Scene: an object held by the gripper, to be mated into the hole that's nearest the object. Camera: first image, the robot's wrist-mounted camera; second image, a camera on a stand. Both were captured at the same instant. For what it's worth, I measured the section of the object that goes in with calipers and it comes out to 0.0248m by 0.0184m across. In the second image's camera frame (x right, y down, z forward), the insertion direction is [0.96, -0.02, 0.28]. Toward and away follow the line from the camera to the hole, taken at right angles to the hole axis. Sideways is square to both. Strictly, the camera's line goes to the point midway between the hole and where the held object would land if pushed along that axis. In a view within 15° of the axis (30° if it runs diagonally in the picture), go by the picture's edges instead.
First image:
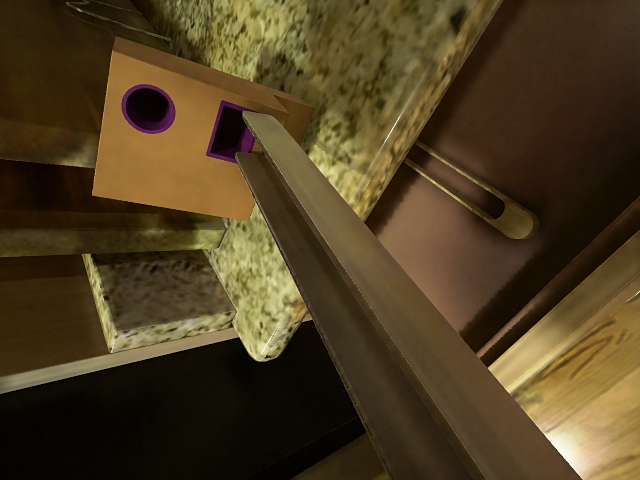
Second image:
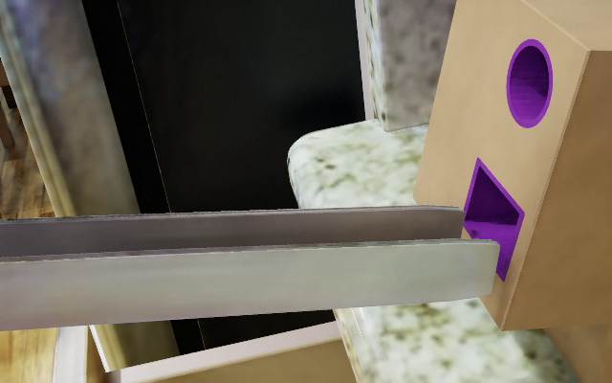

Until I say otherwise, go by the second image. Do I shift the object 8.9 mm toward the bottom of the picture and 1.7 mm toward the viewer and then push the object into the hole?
No. That move goes the wrong way. Turn the object 8° clockwise, as seen from its rear end. Shift the object 8.9 mm toward the top of the picture and 1.7 mm toward the viewer. Then slide it straight in.

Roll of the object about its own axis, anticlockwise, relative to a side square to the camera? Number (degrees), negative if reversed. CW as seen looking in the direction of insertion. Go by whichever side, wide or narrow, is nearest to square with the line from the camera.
-28
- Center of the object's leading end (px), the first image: (253,135)
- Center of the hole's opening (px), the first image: (234,135)
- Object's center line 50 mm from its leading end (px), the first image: (280,178)
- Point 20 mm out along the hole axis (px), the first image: (242,150)
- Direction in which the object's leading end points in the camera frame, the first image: [-0.37, -0.58, 0.73]
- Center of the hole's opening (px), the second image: (490,218)
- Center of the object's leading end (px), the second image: (476,249)
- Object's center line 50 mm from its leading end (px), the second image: (308,257)
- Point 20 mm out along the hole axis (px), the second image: (425,220)
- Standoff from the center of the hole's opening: 4.1 mm
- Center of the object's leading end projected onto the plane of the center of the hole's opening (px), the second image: (489,249)
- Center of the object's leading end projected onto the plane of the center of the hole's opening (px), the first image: (251,132)
